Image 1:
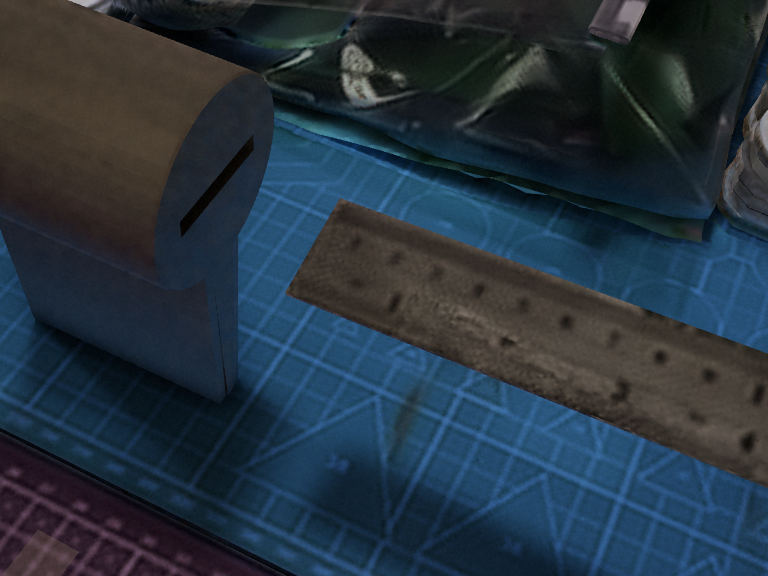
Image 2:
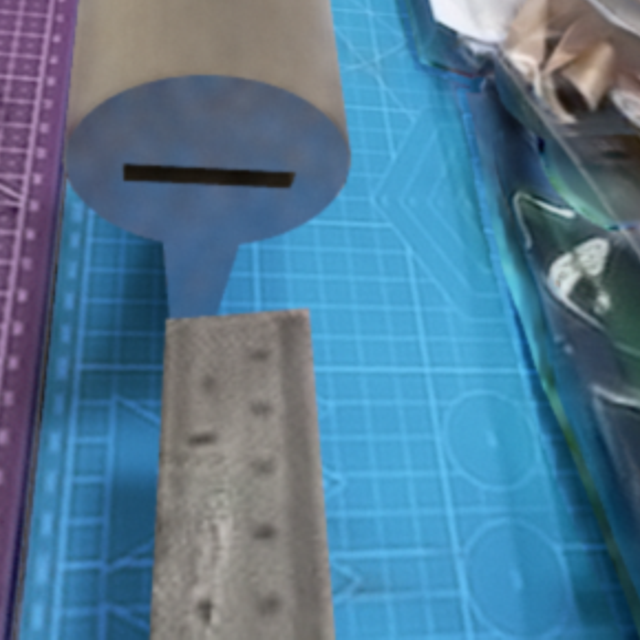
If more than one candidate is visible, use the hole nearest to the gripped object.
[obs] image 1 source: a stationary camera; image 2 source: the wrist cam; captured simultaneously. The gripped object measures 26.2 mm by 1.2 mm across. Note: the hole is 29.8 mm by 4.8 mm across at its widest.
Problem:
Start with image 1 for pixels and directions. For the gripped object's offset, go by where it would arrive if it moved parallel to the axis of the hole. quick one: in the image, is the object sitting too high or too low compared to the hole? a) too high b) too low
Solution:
b

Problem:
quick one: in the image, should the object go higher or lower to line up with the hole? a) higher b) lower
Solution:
a

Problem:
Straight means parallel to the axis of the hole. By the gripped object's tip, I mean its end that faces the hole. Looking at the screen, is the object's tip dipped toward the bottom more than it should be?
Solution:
Yes

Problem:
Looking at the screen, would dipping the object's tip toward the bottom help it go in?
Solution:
No

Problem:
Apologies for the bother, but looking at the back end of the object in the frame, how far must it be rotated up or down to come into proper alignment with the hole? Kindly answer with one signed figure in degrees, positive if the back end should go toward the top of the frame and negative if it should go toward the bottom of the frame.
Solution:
-1.7°

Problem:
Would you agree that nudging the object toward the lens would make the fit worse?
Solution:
No

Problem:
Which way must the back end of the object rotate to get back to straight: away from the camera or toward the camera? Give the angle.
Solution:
Away from the camera, 4.9°

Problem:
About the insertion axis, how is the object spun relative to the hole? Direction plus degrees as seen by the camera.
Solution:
CCW 14.2°
